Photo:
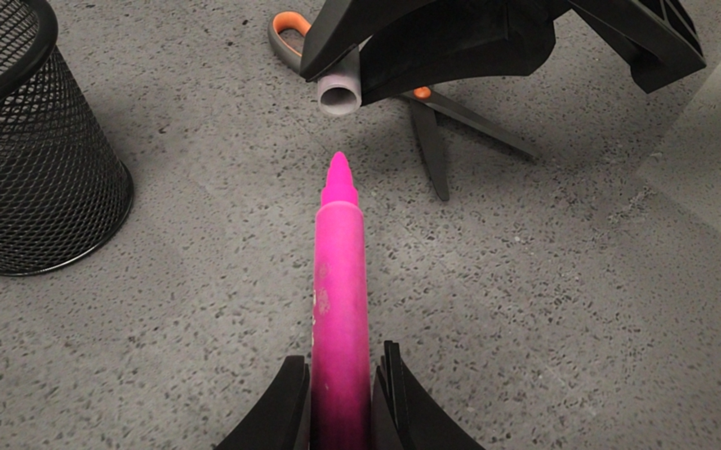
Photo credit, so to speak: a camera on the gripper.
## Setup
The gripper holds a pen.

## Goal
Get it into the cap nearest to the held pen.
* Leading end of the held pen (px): (339,152)
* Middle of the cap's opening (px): (338,101)
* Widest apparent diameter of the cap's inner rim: 36 px
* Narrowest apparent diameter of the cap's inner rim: 27 px
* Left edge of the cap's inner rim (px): (320,101)
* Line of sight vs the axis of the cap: 43°
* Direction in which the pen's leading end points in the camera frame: [-0.03, -0.85, 0.53]
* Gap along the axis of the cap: 16.1 mm
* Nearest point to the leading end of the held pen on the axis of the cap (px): (339,136)
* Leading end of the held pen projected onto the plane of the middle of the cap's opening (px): (338,118)
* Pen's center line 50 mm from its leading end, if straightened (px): (341,287)
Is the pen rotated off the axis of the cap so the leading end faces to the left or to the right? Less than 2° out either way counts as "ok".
ok
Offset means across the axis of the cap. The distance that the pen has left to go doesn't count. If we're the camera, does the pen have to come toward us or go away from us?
toward us
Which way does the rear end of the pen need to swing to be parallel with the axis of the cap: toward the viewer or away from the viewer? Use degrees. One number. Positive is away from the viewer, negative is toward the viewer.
0
